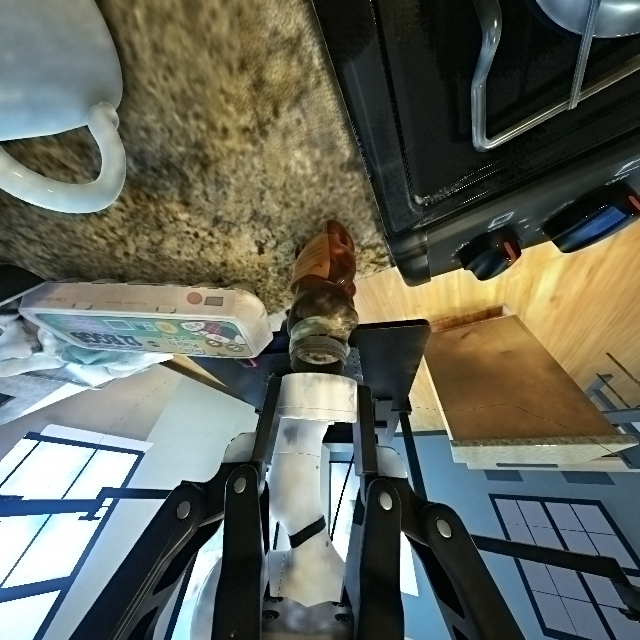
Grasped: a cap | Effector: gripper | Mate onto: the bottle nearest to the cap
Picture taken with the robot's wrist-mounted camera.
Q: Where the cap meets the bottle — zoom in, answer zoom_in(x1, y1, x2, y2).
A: zoom_in(270, 320, 380, 430)
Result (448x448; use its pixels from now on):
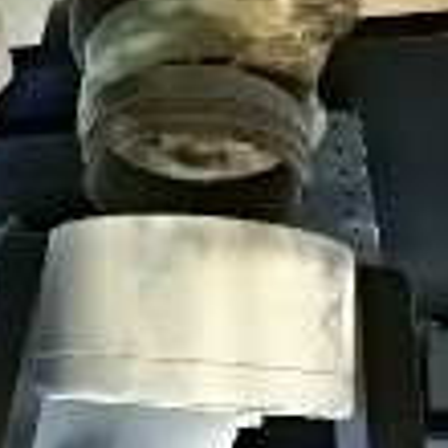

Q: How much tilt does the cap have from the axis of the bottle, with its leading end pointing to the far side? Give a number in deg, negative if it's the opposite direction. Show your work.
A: If it were straight, the cap would be seen about 66° from end-on
It's seen about 80° from end-on
Its rear end leans 80 - 66 = 14° to the far side, so its leading end points to the near side
=> -14

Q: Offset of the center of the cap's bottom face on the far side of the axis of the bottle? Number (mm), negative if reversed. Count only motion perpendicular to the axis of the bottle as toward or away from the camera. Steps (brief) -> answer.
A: Leading end at (200, 249), bottle at (194, 191)
Gap along the axis ≈ 10.1 mm
Pushed straight on, it lands at (205, 182)
Its miss has a component of 10.3 px to the near side
Scale that way ≈ 3.34 px/mm
Offset = 10.3 / 3.34 = 3.1 mm
=> -3.1

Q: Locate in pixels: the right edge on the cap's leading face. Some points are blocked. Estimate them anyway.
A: (351, 259)

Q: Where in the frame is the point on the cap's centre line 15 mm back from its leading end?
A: (193, 371)

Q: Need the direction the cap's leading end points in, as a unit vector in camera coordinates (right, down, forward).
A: [0.06, -0.88, 0.47]

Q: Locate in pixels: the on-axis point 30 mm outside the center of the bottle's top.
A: (177, 416)

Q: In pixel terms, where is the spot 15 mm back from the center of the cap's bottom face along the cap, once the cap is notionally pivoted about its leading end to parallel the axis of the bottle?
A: (193, 366)

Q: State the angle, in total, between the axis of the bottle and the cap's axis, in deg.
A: 14°
